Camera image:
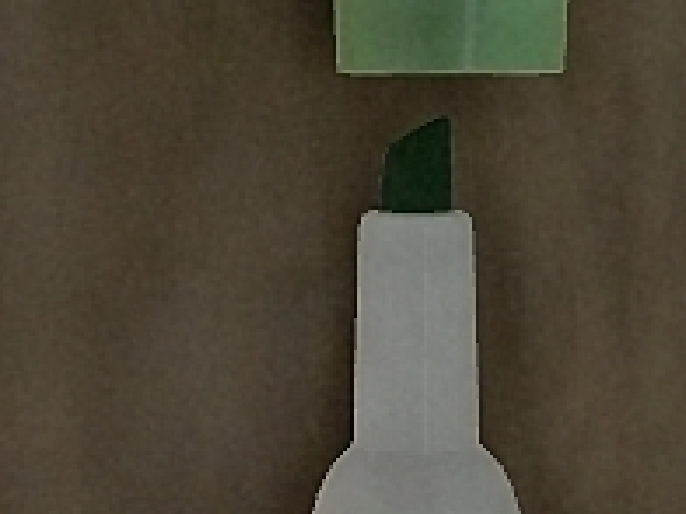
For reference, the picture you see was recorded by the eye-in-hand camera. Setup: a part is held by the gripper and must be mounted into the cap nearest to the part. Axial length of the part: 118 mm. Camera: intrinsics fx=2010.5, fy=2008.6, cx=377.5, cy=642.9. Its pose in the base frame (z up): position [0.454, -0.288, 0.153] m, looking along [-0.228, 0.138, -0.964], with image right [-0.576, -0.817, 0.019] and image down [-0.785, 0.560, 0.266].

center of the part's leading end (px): (427, 116)
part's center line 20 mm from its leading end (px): (427, 402)
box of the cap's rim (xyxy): [381, 72, 519, 73]
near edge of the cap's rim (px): (450, 72)
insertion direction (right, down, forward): [0.00, -0.97, -0.26]
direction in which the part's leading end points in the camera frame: [-0.01, -0.97, -0.25]
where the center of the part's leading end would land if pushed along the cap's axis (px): (427, 73)

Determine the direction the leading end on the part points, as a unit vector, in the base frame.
[0.82, -0.57, -0.01]

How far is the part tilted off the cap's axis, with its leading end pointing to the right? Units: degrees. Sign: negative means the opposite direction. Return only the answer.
0

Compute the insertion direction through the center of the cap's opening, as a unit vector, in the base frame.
[0.82, -0.58, -0.01]
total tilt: 1°
